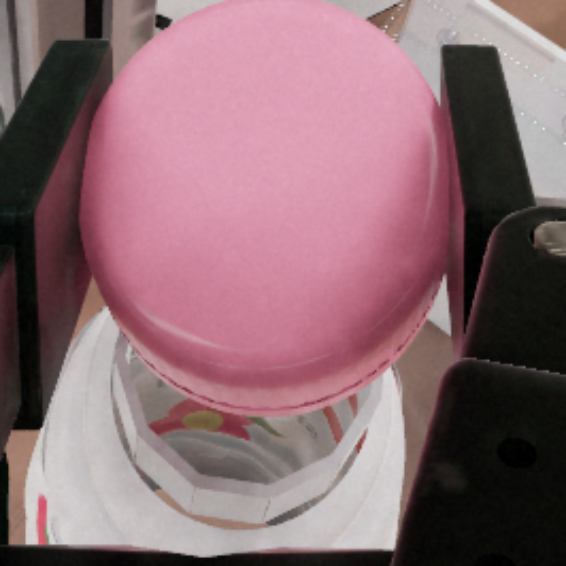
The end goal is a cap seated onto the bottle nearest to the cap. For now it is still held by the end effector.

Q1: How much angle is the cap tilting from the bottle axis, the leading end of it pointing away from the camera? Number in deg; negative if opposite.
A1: +7
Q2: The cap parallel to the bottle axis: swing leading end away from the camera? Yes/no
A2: no
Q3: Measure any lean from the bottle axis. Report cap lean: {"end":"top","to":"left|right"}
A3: {"end":"top","to":"left"}
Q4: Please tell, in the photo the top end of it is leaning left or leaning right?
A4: left
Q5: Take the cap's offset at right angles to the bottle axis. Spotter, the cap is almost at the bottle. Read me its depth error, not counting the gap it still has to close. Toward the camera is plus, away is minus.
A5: -4.1 mm
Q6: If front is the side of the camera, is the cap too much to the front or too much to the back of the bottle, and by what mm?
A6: Too much to the back, 4.1 mm.
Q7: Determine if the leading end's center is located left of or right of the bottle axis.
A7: left
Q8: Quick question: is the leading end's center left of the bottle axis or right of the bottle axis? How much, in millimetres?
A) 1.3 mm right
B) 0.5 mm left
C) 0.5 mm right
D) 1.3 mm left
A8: D
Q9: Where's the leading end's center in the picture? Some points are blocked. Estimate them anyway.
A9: (273, 213)
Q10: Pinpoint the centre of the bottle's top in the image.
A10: (253, 339)
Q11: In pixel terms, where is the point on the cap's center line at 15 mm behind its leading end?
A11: (266, 170)
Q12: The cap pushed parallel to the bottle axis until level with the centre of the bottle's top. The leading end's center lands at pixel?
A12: (251, 302)
